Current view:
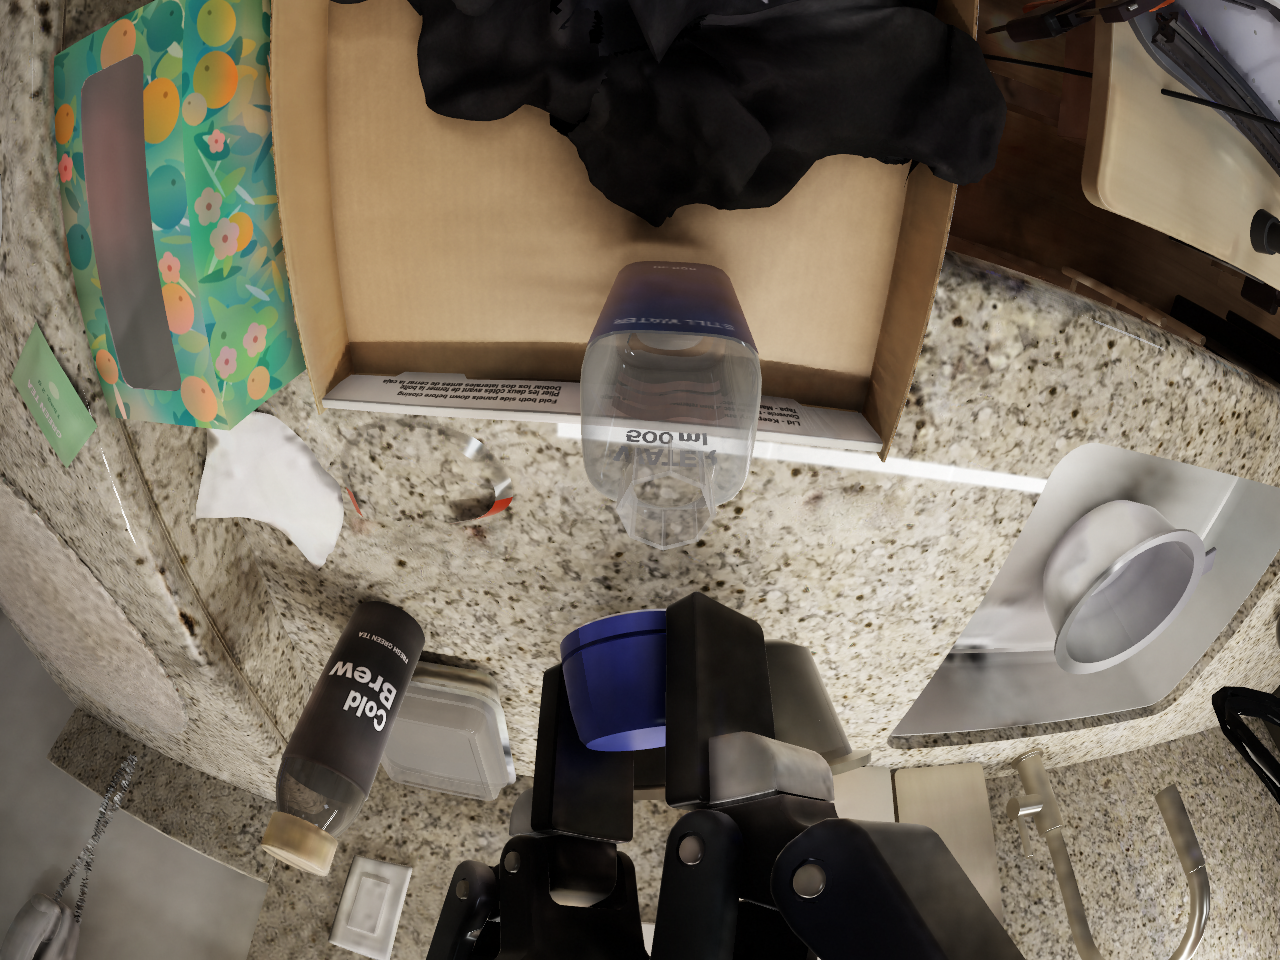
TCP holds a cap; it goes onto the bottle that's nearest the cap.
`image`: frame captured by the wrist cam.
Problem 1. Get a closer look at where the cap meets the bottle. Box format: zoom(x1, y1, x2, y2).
zoom(400, 340, 880, 820)
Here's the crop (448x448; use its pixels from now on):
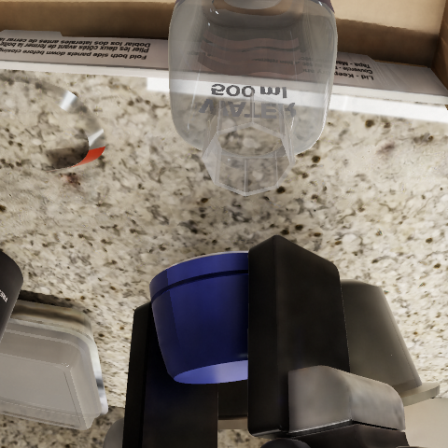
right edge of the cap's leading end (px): (291, 267)

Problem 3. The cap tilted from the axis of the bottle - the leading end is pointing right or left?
left

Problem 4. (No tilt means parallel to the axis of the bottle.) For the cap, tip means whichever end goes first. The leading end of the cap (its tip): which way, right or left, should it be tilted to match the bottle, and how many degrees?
Right, 11°
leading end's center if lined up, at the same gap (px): (246, 276)

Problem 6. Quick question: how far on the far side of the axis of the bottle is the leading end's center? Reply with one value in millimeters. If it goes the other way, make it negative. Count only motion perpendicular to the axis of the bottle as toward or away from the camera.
0.8
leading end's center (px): (220, 277)
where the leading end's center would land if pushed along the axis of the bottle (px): (228, 162)
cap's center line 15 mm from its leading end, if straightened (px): (216, 333)
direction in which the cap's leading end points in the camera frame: [-0.13, -0.81, 0.58]
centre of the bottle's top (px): (248, 161)

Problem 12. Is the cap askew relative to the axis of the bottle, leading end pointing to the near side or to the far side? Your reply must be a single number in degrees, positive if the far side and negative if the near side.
-20
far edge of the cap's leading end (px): (216, 299)
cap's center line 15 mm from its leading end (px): (229, 342)
